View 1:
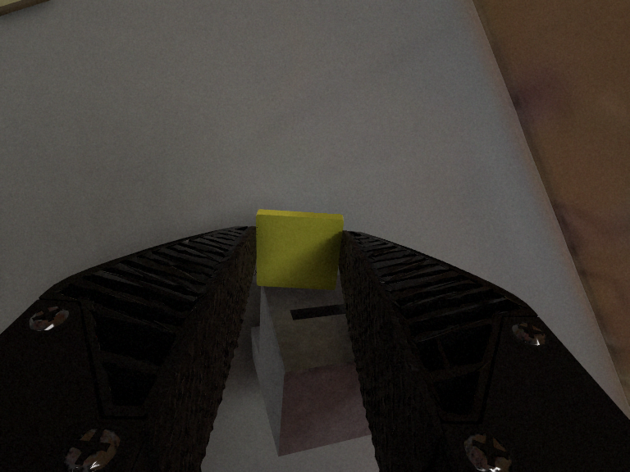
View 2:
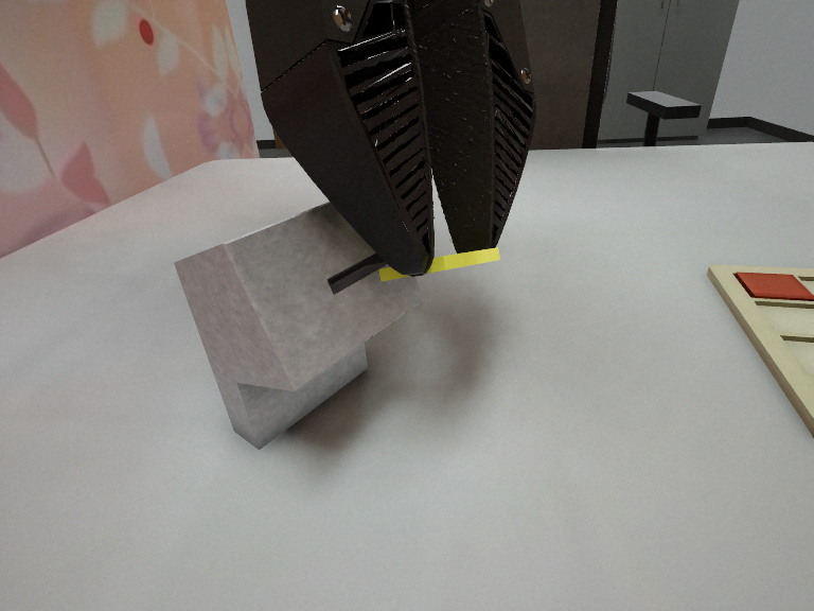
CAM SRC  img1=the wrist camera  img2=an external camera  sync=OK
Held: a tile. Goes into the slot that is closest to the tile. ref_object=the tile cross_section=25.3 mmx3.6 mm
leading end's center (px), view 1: [296, 284]
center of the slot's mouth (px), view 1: [330, 310]
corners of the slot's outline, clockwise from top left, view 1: [289, 310], [364, 301], [370, 310], [293, 320]
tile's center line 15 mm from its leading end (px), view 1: [298, 244]
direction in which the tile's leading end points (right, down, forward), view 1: [-0.07, 0.88, 0.48]
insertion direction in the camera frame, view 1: [-0.09, 0.88, 0.46]
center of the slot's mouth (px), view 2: [362, 269]
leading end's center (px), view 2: [408, 270]
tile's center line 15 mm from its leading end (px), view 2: [445, 263]
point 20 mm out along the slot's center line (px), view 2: [408, 260]
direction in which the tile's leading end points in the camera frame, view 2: [-0.70, 0.08, 0.71]
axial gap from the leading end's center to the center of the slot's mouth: 7.4 mm
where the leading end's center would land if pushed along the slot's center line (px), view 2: [392, 273]
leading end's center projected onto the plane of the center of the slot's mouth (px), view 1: [294, 302]

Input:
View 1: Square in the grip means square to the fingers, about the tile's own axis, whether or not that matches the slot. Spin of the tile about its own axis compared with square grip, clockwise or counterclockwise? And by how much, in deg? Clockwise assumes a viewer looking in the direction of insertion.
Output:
1.5° clockwise

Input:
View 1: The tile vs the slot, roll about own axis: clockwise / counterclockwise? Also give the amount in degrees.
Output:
15.9° clockwise

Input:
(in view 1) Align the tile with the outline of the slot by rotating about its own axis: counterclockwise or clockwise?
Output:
counterclockwise

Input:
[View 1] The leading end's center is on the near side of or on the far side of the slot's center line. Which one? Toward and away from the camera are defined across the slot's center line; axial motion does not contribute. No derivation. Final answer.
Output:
far side

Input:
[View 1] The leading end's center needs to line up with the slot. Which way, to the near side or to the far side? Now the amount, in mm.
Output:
1.8 mm to the near side

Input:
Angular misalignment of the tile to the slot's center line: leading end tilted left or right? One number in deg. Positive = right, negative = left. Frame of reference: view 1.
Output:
1.1

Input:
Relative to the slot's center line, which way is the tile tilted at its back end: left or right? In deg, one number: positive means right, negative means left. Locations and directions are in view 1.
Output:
-1.1

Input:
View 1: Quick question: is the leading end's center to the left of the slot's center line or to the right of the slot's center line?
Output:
left

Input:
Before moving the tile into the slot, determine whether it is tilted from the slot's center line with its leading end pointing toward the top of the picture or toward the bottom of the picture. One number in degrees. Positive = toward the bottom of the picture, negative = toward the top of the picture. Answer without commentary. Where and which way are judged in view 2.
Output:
1.2
